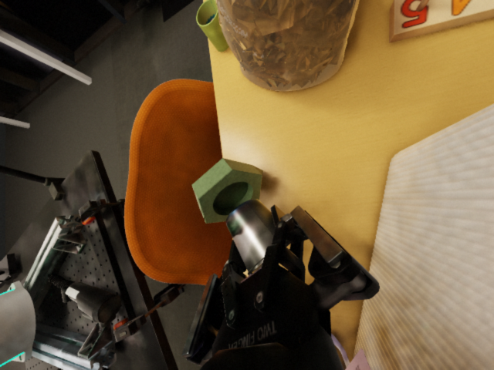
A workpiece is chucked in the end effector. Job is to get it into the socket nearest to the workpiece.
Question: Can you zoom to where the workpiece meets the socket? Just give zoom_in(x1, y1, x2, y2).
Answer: zoom_in(180, 150, 290, 260)
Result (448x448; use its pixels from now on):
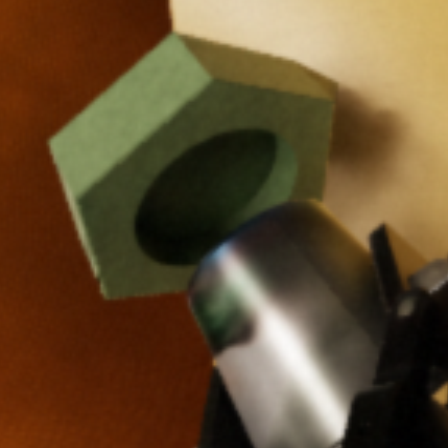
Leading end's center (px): (255, 251)
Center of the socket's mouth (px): (220, 201)
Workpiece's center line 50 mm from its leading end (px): (350, 386)
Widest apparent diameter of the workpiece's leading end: 164 px
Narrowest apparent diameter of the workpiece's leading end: 60 px
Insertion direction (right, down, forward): [-0.50, -0.60, 0.63]
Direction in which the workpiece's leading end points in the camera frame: [-0.55, -0.68, 0.48]
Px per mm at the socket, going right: 3.2
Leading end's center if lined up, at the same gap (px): (236, 225)
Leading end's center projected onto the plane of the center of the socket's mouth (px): (240, 229)
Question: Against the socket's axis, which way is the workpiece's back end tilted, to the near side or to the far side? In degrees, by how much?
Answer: Far side, 10.1 deg
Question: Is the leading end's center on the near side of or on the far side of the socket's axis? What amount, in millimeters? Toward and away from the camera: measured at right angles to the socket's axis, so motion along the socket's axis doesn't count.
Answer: Far side, 18.7 mm
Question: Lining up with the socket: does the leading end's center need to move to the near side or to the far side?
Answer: Near side
